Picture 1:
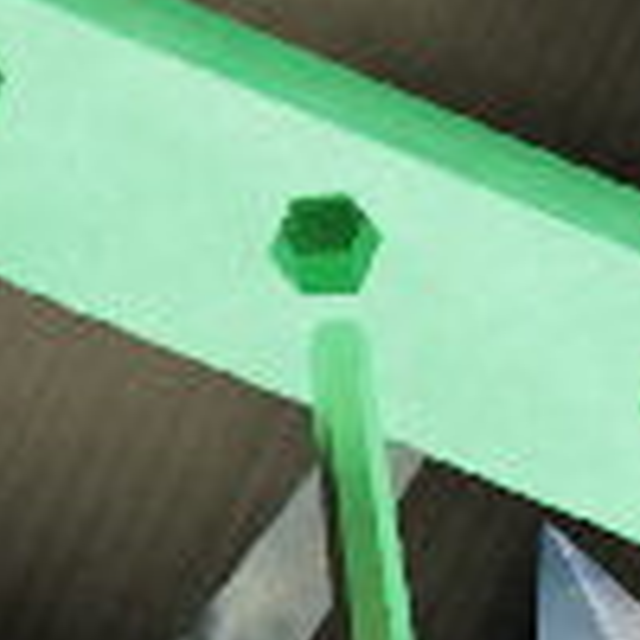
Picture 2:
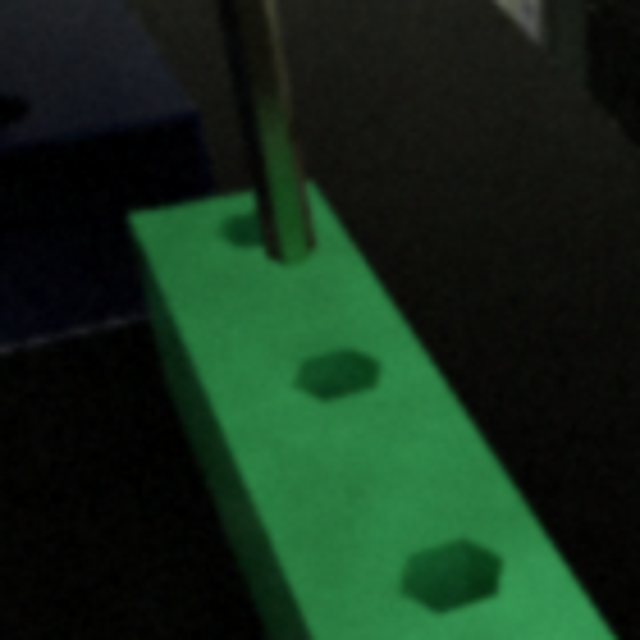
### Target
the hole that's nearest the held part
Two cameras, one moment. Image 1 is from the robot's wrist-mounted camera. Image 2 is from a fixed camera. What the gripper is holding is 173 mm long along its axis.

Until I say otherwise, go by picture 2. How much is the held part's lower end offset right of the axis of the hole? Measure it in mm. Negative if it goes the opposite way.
-2.6
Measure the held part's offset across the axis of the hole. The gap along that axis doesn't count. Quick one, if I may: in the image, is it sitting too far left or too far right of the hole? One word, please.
left
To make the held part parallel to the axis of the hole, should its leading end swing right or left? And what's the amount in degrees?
right, 2°
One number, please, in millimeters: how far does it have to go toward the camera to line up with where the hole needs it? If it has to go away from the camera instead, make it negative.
-2.2 mm
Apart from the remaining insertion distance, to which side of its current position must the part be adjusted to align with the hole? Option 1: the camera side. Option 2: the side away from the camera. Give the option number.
2
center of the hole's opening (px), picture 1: (325, 245)
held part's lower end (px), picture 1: (337, 342)
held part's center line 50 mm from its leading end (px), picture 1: (381, 552)
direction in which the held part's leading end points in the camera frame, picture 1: [-0.05, -0.06, 1.00]
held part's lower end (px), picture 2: (291, 258)
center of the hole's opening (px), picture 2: (338, 374)
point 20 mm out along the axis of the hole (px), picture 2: (312, 196)
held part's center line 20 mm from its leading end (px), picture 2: (265, 50)
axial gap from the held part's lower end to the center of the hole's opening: 15.1 mm
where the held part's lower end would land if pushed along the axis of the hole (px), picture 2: (312, 390)
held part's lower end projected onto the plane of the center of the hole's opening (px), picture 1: (328, 287)
